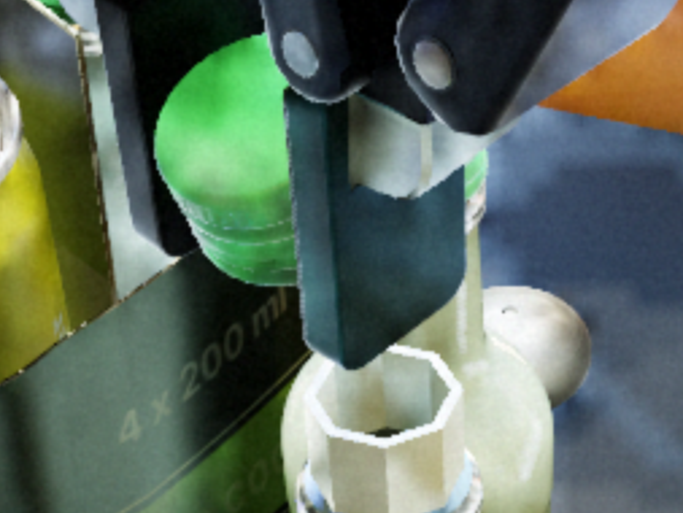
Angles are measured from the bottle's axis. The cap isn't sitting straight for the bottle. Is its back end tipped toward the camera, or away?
Toward
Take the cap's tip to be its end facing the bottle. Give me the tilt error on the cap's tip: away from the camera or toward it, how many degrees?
Away from the camera, 15°
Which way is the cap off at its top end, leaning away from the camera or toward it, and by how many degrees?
Toward the camera, 15°
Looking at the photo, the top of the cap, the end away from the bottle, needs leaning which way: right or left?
right
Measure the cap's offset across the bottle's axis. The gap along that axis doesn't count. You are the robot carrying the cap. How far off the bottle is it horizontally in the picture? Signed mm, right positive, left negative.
-8.1 mm
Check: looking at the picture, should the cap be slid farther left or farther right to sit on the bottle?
Farther right
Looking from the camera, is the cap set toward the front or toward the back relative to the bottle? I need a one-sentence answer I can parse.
It is set toward the front.
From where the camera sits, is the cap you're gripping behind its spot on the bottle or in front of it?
In front
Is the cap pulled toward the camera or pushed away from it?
pulled
